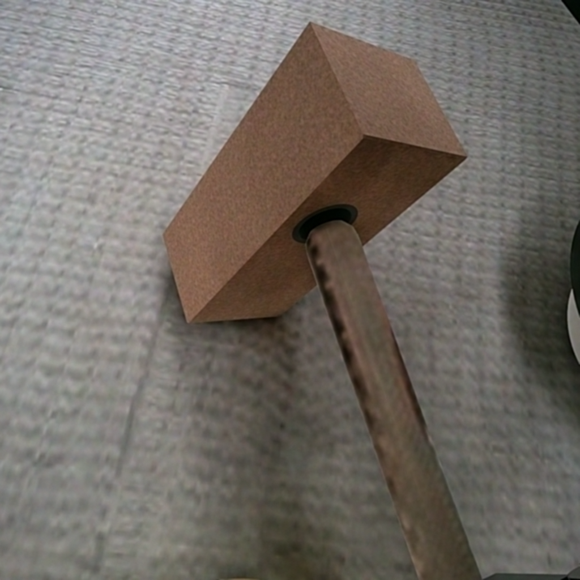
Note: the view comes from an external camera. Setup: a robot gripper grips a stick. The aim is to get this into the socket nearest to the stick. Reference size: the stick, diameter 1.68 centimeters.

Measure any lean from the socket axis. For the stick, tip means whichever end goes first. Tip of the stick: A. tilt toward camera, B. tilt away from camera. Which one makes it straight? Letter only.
B

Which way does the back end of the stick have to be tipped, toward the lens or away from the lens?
Toward the lens

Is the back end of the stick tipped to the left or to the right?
left

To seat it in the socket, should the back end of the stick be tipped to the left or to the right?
right

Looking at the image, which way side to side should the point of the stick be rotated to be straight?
Left
